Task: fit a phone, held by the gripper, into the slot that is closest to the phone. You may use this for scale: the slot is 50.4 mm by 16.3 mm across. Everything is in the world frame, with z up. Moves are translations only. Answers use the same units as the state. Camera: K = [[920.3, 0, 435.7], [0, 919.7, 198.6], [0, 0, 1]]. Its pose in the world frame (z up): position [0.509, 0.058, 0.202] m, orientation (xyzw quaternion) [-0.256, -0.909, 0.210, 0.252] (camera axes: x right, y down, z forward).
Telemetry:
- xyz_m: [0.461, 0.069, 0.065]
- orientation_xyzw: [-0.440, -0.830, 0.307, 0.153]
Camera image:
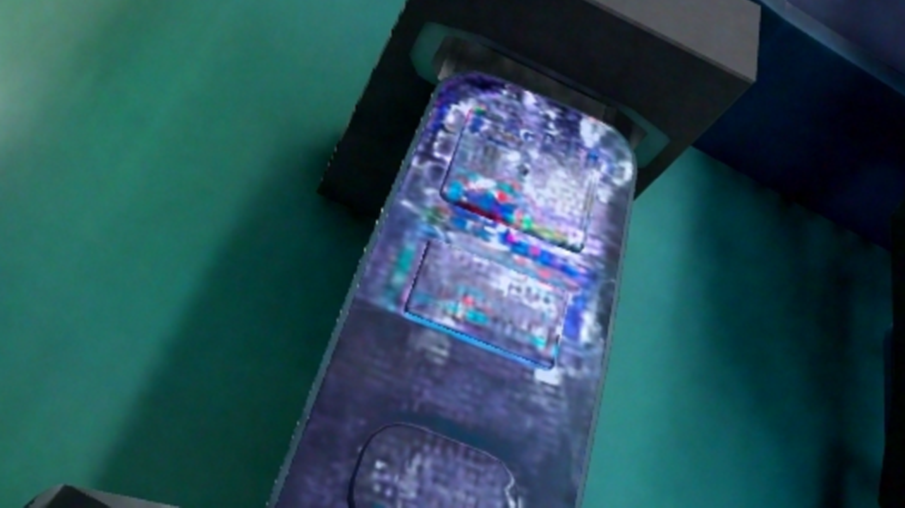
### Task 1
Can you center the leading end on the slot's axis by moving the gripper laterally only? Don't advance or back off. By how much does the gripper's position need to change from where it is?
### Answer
[0.000, -0.001, 0.000]

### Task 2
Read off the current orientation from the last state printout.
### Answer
[-0.440, -0.830, 0.307, 0.153]
